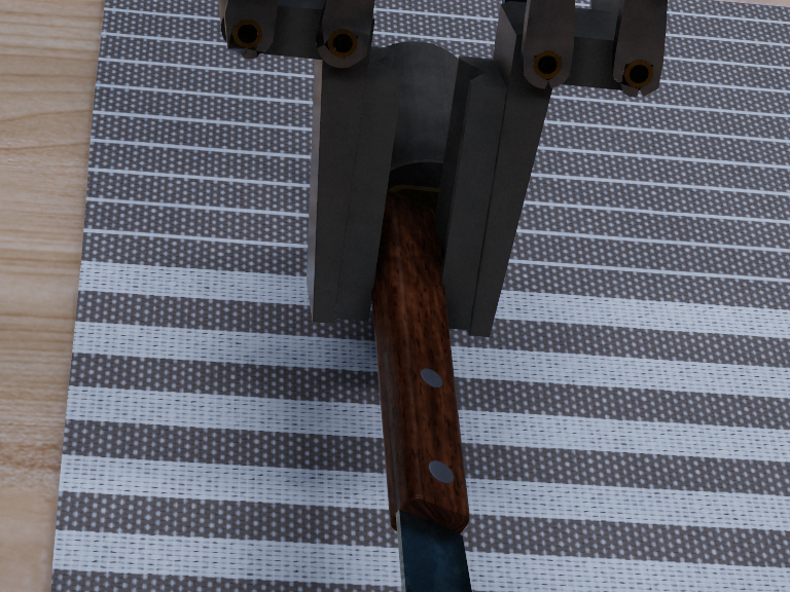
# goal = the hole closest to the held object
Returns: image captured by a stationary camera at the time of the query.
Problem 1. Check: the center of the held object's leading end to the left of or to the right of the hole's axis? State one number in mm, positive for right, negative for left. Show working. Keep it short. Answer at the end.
Leading end at [400, 209], hole at [423, 212]
Gap along the axis ≈ 0.0 mm
Pushed straight in, it lands at [400, 209]
Its miss has a component of 23.1 px left
Scale that way ≈ 4.43 px/mm
Offset = 23.1 / 4.43 = 5.2 mm
So: -5.2

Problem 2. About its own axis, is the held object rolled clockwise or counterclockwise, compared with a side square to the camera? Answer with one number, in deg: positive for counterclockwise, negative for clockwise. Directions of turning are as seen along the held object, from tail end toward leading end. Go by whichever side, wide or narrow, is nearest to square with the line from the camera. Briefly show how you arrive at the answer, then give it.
Across its leading end, its midline runs from [373, 198] to [426, 220]
Square to the camera, that would run from [370, 212] to [430, 206]
So it's rolled about 35° clockwise
So: -35

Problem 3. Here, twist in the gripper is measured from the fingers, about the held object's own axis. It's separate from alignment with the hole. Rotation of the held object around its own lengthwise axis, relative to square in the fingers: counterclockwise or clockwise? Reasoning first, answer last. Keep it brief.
Across its leading end, its midline runs from [373, 198] to [426, 220]
Square in the fingers, that would run from [370, 206] to [429, 212]
So it's rolled about 22° clockwise
So: Clockwise

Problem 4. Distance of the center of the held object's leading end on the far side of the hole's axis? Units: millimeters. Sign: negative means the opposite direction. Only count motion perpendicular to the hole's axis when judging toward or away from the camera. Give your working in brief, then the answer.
Leading end at [400, 209], hole at [423, 212]
Gap along the axis ≈ 0.0 mm
Pushed straight in, it lands at [400, 209]
Its miss has a component of 5.8 px to the near side
Scale that way ≈ 3.5 px/mm
Offset = 5.8 / 3.5 = 1.7 mm
So: -1.7

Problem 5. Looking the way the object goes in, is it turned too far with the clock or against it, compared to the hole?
With it

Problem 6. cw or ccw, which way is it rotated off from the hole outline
cw
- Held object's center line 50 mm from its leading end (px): [414, 354]
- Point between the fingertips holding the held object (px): [398, 296]
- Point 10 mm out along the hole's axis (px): [426, 240]
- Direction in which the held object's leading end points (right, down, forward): [-0.06, -0.64, 0.77]
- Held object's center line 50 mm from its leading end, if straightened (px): [413, 355]
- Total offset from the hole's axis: 5.5 mm
